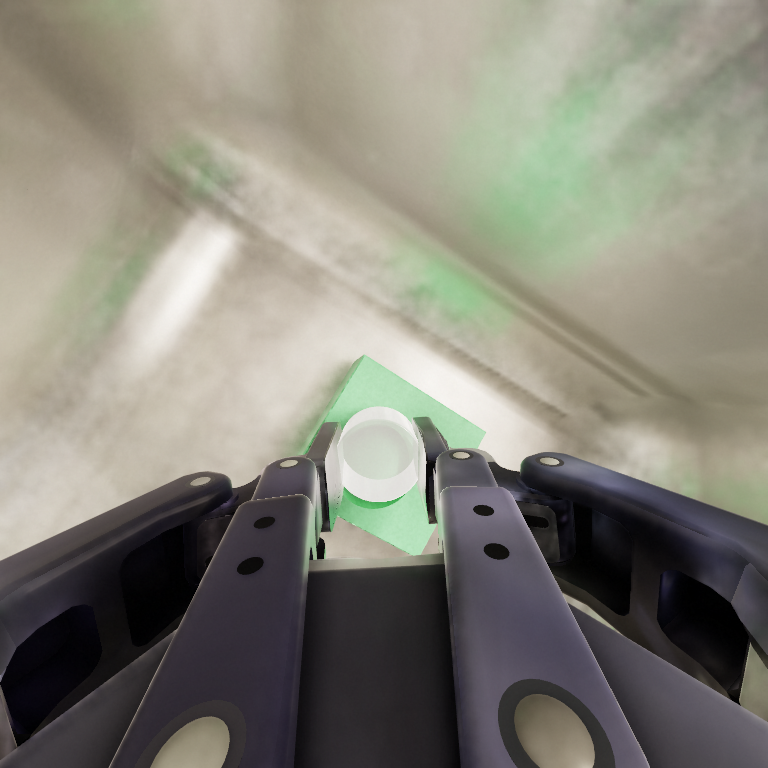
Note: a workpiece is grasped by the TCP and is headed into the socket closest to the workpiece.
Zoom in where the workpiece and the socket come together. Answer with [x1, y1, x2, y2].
[270, 370, 490, 590]
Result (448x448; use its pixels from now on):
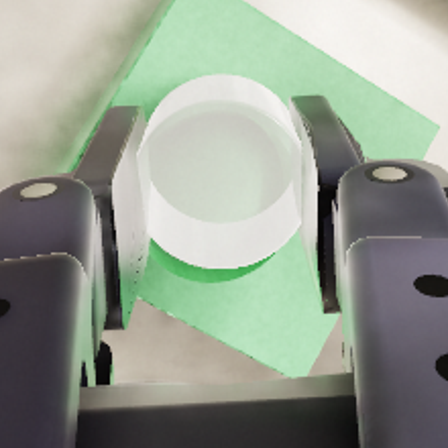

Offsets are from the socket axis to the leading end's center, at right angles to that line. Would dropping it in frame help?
Yes

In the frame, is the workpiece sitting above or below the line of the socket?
Above

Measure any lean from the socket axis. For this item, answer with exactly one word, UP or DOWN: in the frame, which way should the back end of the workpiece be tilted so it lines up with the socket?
UP

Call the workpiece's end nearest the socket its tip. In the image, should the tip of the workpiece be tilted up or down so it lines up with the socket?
down

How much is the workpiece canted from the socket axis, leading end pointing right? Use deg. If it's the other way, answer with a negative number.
11

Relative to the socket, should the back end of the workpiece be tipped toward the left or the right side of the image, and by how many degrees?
Toward the right side, 11 degrees
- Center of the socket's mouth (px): [216, 196]
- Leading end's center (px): [221, 150]
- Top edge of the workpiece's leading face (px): [221, 74]
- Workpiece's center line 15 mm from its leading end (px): [221, 180]
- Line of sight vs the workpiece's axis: 20 degrees
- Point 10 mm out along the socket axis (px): [227, 208]
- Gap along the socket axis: 4.9 mm
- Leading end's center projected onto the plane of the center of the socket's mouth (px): [216, 146]
